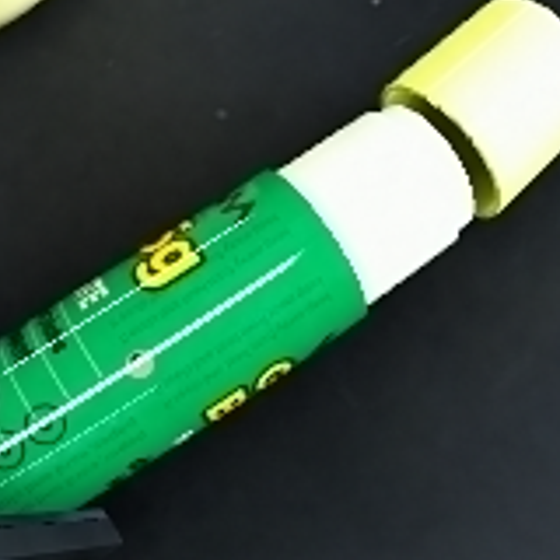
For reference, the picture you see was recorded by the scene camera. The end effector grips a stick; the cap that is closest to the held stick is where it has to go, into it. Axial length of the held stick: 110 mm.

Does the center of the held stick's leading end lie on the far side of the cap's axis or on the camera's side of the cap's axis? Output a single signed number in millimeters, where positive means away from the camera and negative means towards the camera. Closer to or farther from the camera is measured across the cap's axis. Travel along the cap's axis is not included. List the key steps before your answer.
Leading end at (428, 164), cap at (438, 153)
Gap along the axis ≈ 3.7 mm
Pushed straight in, it lands at (442, 152)
Its miss has a component of 4.1 px towards the camera
Scale that way ≈ 2.21 px/mm
Offset = 4.1 / 2.21 = 1.9 mm
Final answer: -1.9
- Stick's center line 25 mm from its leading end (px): (314, 243)
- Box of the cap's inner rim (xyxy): [385, 91, 495, 213]
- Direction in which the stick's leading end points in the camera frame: [0.82, -0.52, 0.22]
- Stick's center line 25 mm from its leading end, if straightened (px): (323, 256)
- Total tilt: 6°
